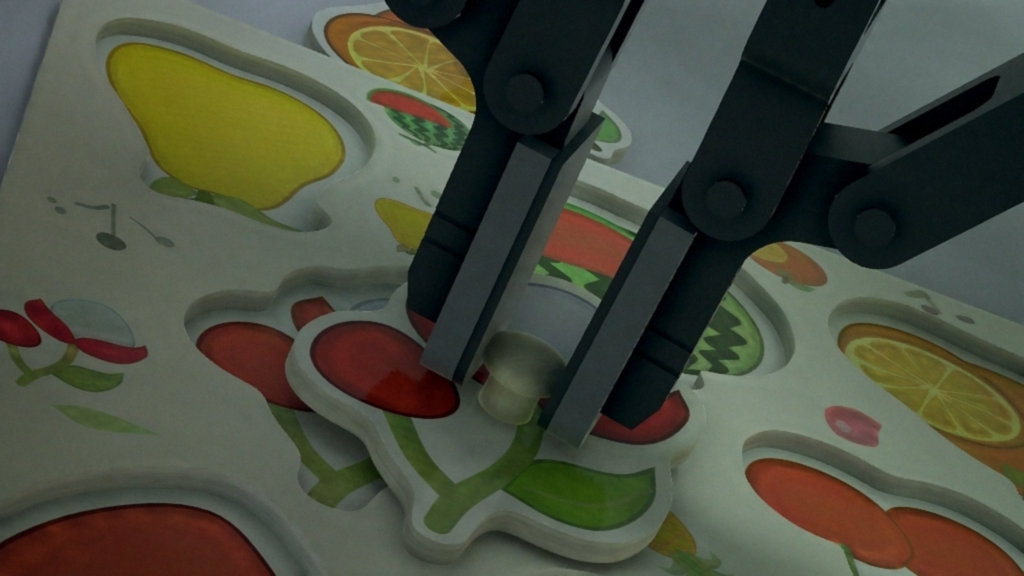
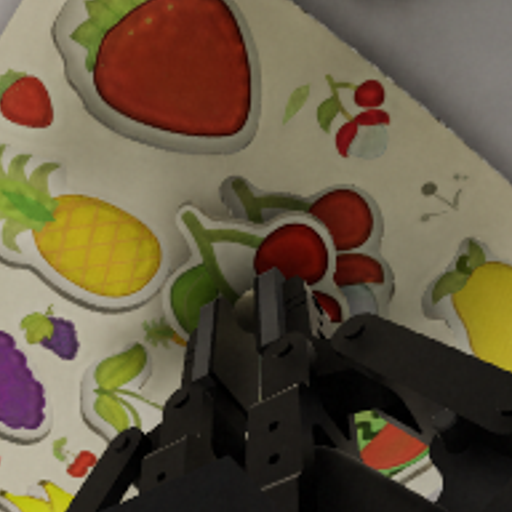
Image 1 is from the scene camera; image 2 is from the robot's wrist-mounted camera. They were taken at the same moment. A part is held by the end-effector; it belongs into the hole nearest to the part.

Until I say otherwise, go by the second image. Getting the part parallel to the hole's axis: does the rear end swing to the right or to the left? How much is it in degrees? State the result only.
right, 2°
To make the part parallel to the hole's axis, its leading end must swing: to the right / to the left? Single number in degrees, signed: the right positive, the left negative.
-2
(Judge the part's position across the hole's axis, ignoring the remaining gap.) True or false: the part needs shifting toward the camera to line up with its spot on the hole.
True
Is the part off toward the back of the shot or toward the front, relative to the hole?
Toward the back
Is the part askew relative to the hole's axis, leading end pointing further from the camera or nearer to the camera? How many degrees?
further, 4°
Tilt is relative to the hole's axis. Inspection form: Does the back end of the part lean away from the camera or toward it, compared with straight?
The back end leans 4° toward the camera.
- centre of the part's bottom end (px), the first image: x=510, y=421
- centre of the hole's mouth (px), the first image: x=411, y=387
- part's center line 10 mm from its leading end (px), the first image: x=538, y=367
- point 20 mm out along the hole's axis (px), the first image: x=465, y=273
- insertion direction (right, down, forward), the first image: [-0.40, 0.81, 0.42]
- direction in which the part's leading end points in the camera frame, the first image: [-0.38, 0.79, 0.49]
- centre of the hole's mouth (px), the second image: x=301, y=278
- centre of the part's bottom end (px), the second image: x=257, y=304
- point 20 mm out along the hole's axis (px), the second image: x=305, y=315
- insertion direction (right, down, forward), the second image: [-0.04, -0.60, 0.80]
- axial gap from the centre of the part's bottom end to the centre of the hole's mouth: 4 mm
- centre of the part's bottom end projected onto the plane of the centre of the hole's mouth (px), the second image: x=256, y=297
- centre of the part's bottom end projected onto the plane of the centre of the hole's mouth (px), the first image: x=500, y=441
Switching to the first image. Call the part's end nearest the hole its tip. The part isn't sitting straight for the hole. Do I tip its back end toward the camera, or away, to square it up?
Away
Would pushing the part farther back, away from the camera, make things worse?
No
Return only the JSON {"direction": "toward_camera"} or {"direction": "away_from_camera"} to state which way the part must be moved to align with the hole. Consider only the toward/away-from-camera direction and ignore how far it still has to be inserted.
{"direction": "away_from_camera"}
